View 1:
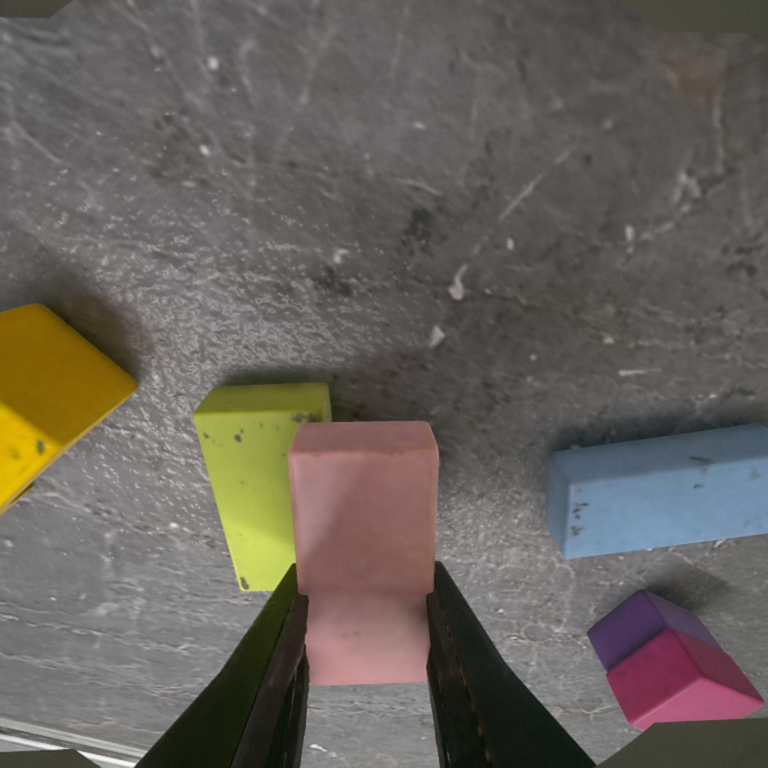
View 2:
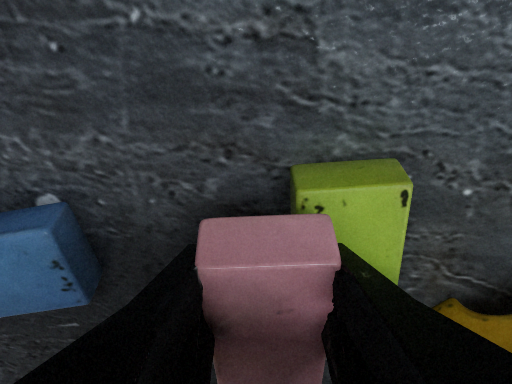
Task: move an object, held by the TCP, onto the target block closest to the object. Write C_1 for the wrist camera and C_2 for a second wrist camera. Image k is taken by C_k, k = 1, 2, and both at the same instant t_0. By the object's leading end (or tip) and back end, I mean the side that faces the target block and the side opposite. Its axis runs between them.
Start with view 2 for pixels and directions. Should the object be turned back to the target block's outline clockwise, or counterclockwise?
counterclockwise
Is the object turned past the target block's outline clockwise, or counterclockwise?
clockwise
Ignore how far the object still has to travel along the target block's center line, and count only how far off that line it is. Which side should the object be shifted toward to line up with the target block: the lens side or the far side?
the far side
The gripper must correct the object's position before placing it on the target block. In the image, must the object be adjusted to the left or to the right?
To the right
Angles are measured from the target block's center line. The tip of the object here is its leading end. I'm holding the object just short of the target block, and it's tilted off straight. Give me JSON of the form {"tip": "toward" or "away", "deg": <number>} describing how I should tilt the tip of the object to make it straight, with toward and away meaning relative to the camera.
{"tip": "away", "deg": 9}
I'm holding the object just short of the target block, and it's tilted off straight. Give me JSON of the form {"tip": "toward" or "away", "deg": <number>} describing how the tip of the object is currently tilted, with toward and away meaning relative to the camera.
{"tip": "toward", "deg": 9}
